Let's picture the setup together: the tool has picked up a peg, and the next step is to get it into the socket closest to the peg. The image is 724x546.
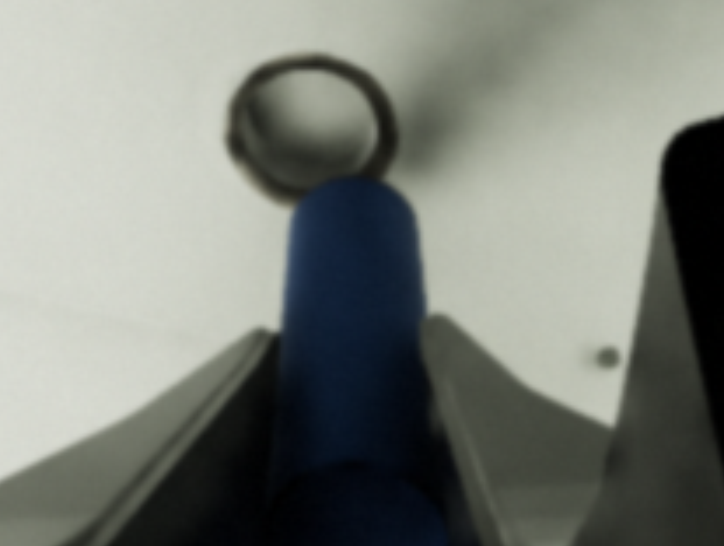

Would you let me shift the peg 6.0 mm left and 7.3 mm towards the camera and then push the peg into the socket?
Yes. It's already straight, so go ahead.
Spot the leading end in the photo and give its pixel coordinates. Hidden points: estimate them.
(353, 231)
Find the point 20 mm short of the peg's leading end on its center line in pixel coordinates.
(354, 330)
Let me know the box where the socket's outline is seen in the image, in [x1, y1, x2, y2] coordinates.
[242, 69, 377, 191]
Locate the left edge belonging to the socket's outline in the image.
(241, 128)
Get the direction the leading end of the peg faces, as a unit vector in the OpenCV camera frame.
[0.06, -0.34, 0.94]
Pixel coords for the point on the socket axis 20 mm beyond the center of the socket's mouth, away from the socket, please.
(302, 209)
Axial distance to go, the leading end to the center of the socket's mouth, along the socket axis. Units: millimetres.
11.5 mm
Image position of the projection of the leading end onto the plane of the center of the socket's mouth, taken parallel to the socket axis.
(353, 185)
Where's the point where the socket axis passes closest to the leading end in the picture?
(305, 174)
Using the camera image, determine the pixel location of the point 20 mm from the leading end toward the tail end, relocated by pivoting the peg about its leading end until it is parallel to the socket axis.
(352, 328)
